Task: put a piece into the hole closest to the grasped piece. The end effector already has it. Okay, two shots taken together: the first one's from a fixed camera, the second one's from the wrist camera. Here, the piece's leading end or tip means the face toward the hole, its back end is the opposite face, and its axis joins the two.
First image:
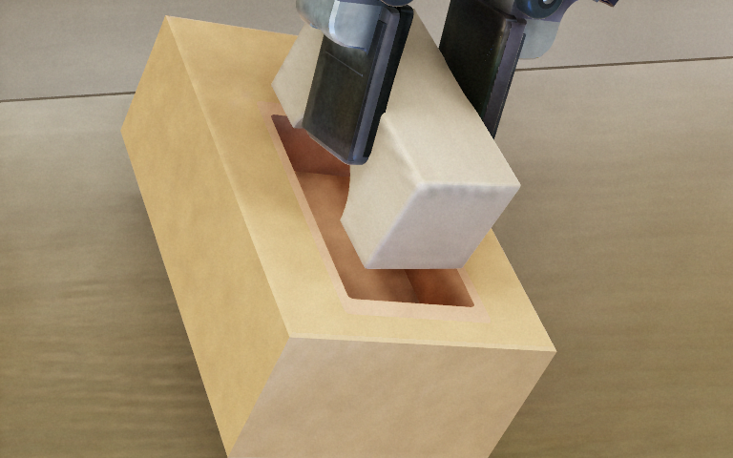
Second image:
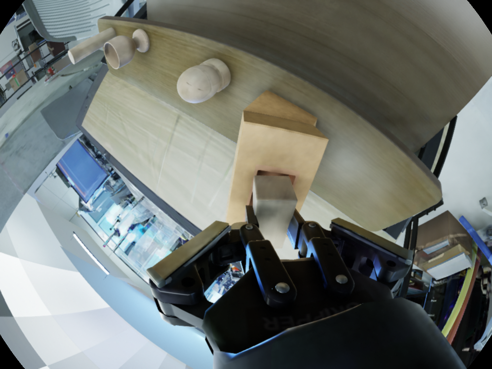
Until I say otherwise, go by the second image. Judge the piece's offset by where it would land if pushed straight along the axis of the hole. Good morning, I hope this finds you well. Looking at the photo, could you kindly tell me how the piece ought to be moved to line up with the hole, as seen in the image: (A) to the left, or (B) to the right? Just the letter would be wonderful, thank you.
B
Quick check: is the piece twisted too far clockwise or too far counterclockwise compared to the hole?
counterclockwise
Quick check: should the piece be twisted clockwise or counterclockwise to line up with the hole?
clockwise
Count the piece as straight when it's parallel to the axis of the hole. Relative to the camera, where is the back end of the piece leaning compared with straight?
Away from the camera
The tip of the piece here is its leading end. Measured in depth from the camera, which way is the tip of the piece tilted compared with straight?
Toward the camera
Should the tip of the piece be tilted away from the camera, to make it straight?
Yes
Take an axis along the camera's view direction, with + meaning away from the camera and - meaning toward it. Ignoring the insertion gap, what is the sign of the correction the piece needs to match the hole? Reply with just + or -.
+
